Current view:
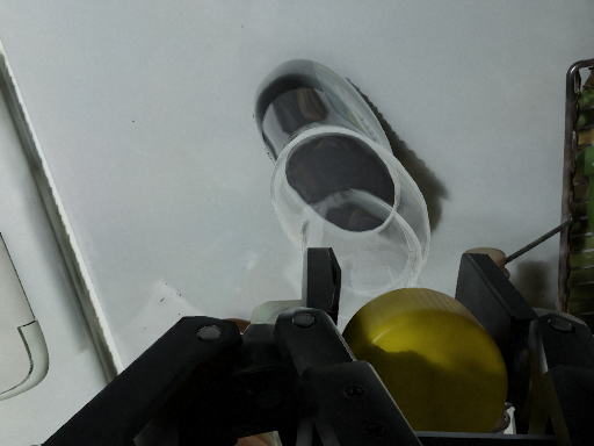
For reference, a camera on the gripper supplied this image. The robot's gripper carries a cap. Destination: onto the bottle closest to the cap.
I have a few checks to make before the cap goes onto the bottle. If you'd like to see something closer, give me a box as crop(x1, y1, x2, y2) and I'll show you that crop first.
crop(200, 106, 540, 446)
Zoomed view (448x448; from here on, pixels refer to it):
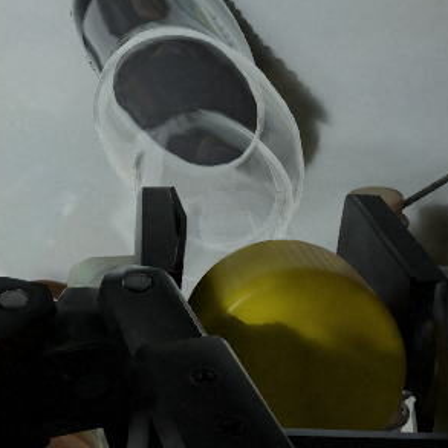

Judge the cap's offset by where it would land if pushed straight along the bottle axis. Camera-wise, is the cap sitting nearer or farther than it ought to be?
nearer

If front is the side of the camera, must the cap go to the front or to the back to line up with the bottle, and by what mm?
To the back, 11.8 mm.

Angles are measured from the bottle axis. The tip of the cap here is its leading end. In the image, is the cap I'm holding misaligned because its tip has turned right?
No

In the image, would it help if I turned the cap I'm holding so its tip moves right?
Yes

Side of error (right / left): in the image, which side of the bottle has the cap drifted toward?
Right

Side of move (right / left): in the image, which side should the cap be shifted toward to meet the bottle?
Left

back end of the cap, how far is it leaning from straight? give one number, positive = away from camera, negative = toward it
-13°

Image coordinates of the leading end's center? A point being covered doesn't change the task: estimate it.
(278, 334)

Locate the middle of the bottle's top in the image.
(241, 297)

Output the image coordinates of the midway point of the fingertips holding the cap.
(255, 231)

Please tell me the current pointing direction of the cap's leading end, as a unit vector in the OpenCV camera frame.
[-0.03, -0.18, 0.98]

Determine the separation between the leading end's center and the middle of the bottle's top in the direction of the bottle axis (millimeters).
30.9 mm

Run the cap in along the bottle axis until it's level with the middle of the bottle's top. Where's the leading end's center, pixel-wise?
(247, 246)
